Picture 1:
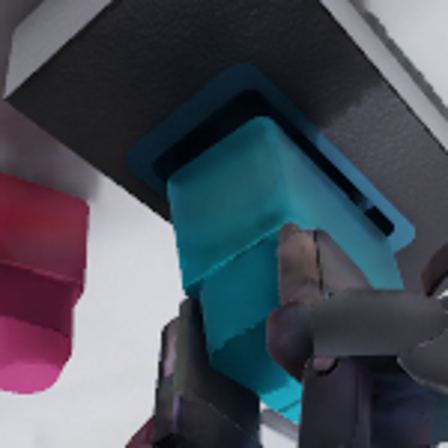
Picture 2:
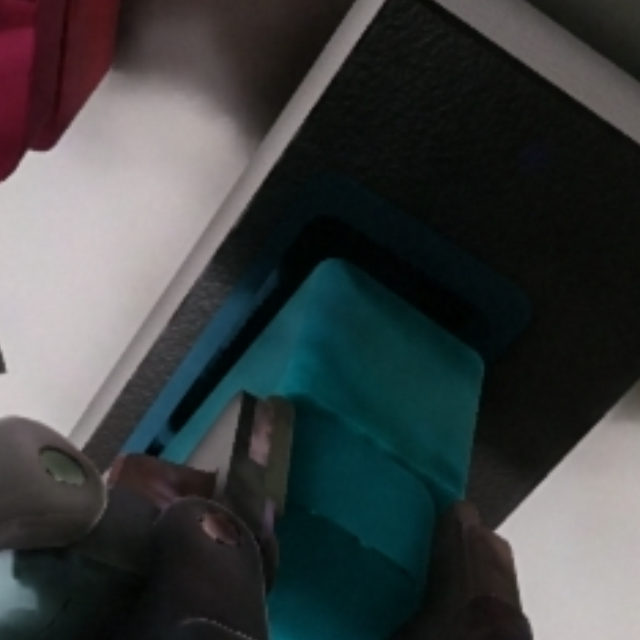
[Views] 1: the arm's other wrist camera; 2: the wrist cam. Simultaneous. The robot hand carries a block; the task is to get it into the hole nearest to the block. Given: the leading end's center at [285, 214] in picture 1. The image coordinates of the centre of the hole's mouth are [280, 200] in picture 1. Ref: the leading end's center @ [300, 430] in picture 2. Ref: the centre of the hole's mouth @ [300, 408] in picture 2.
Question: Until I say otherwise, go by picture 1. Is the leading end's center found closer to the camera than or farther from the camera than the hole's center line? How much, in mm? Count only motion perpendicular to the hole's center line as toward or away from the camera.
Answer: closer, 1 mm
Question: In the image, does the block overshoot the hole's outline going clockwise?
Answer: Yes.
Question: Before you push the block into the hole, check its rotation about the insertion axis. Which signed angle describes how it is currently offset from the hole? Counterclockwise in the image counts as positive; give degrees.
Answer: -2.5°
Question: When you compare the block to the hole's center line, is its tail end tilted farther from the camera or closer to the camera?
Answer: farther
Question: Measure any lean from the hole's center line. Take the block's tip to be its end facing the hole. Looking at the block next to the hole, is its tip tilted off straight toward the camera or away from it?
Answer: Its tip is tilted off toward the camera.
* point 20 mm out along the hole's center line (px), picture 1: [291, 248]
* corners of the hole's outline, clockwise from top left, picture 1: [145, 167], [250, 82], [399, 229], [304, 293]
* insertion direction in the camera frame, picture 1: [-0.17, -0.71, 0.68]
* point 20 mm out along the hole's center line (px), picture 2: [287, 473]
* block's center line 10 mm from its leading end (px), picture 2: [290, 465]
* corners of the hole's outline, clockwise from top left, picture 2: [319, 205], [501, 322], [284, 577], [120, 484]
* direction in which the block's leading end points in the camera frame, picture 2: [0.17, -0.60, 0.78]
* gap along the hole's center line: 7 mm
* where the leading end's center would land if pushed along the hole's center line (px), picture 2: [304, 408]
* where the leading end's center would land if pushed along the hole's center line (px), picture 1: [282, 198]
